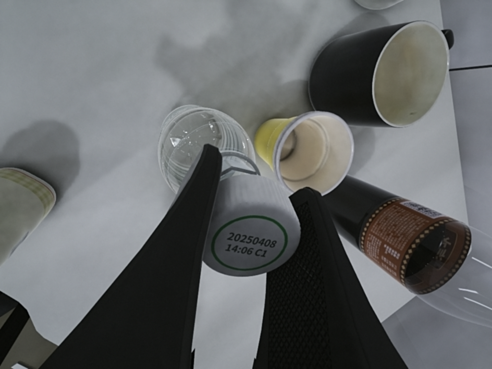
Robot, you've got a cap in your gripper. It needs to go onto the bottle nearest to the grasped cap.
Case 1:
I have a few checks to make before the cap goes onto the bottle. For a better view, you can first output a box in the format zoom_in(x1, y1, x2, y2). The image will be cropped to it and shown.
zoom_in(170, 110, 310, 250)
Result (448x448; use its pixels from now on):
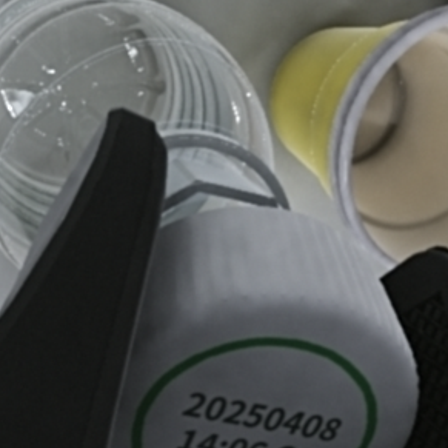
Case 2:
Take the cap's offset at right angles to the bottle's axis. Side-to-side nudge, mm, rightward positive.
0.7 mm
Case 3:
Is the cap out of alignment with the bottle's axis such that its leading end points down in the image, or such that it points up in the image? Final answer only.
Up
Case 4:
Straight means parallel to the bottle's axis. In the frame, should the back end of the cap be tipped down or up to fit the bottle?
up
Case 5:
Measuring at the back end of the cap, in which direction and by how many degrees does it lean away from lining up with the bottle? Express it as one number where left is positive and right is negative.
+10.2°
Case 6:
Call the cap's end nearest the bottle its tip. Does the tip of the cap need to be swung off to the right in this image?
No.
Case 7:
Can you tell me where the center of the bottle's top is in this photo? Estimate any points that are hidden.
(210, 283)
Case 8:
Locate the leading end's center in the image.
(237, 332)
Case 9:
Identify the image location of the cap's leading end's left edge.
(85, 335)
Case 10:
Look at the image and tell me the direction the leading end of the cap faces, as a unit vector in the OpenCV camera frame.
[-0.12, -0.54, 0.84]
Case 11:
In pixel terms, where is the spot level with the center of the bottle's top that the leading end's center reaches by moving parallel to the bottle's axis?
(204, 283)
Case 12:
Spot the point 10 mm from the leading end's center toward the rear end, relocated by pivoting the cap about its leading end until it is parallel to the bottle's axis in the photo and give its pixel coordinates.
(269, 378)
